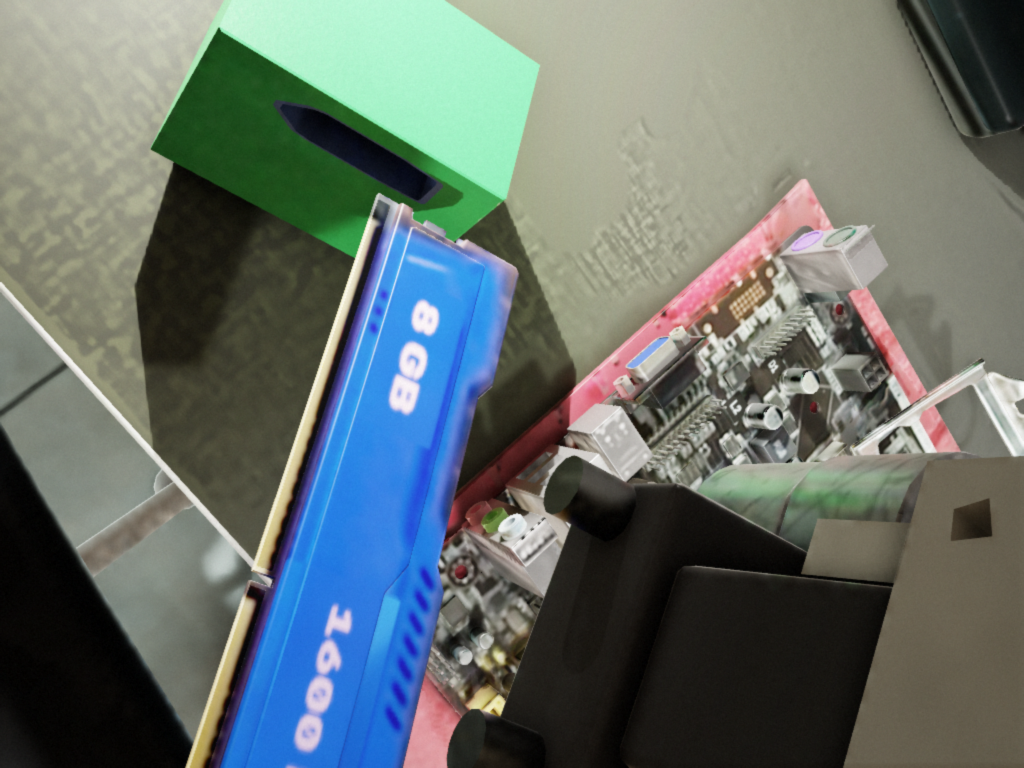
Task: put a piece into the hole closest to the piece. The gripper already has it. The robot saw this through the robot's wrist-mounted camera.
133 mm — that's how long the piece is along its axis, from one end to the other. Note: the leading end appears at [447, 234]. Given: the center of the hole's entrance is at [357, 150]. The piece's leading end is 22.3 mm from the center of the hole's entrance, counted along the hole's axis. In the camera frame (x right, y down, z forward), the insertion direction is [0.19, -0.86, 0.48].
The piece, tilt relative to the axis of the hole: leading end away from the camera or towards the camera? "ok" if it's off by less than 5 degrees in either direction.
ok
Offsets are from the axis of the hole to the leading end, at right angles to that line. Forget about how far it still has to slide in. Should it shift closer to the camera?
No
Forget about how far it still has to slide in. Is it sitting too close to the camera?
Yes
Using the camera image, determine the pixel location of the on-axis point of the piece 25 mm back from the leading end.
[418, 337]
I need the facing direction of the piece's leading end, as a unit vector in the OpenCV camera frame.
[0.19, -0.86, 0.48]
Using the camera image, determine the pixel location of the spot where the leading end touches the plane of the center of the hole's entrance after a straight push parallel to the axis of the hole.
[470, 151]
